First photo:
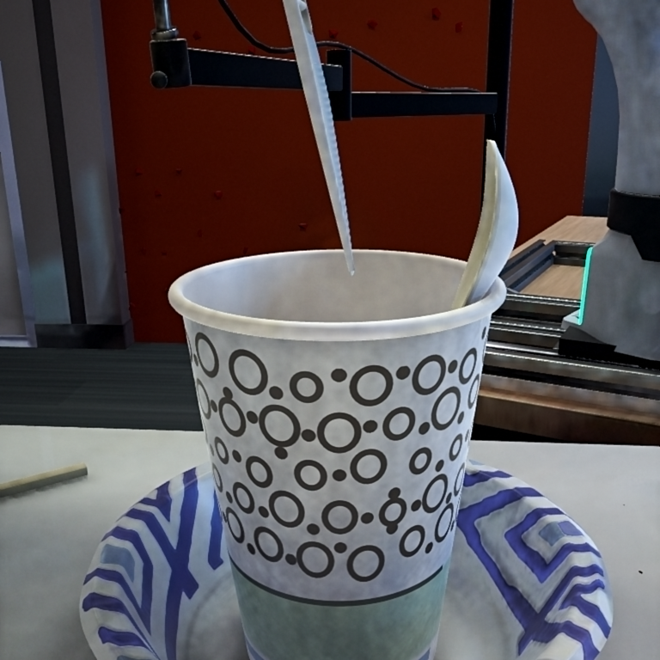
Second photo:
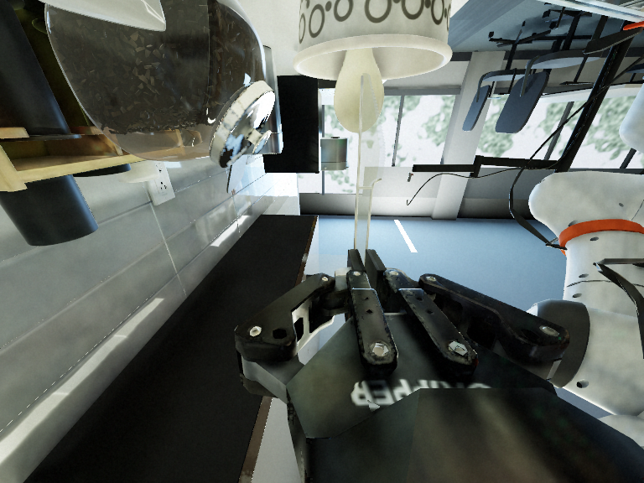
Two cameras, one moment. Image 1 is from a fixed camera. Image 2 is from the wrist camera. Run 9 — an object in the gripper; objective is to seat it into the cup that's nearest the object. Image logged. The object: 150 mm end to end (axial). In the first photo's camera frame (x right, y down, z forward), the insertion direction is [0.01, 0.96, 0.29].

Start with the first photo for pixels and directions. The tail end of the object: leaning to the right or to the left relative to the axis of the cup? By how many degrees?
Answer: 12.5° left

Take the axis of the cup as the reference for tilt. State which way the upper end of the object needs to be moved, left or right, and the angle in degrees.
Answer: Right, 12.5 degrees

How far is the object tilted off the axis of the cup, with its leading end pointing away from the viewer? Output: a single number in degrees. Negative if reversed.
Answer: -1.0

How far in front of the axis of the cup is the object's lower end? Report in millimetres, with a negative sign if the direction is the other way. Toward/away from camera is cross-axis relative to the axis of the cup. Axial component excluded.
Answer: 0.2
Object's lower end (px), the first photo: (353, 274)
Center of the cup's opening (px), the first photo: (335, 279)
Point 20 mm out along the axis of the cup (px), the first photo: (334, 204)
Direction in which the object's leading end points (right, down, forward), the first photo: [0.23, 0.94, 0.26]
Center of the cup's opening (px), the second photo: (367, 68)
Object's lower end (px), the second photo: (366, 72)
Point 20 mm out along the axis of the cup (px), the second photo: (364, 107)
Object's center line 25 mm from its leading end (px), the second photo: (364, 117)
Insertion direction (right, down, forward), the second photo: [-0.01, -0.88, -0.47]
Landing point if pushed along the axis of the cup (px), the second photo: (366, 69)
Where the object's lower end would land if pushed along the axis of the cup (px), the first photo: (353, 279)

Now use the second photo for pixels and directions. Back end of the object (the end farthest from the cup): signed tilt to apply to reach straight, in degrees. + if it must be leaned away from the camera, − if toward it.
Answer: 12.5°

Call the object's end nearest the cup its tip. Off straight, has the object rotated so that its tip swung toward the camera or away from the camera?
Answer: Away from the camera
